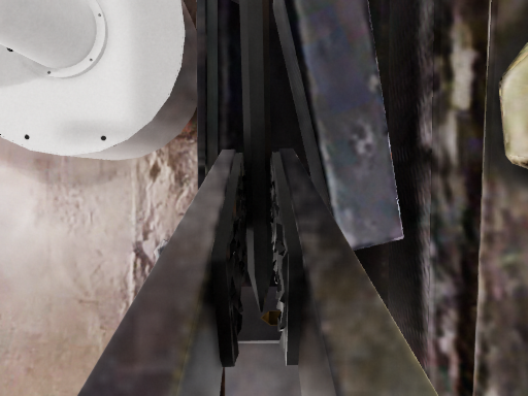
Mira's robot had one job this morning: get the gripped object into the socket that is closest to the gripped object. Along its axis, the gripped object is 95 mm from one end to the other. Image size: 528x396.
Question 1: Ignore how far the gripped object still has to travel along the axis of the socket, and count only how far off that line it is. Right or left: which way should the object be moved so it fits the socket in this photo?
right

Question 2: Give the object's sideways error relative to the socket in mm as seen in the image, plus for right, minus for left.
-5.3 mm

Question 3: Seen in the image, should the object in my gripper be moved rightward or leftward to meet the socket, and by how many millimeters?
Rightward, 5.3 mm

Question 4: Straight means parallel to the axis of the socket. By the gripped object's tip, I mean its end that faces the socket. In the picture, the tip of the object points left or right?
right

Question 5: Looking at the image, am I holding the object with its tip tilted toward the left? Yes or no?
No

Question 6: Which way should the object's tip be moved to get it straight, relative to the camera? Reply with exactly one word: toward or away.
toward

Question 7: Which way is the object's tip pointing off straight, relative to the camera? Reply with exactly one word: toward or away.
away

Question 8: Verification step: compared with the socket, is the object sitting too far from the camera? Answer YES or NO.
NO
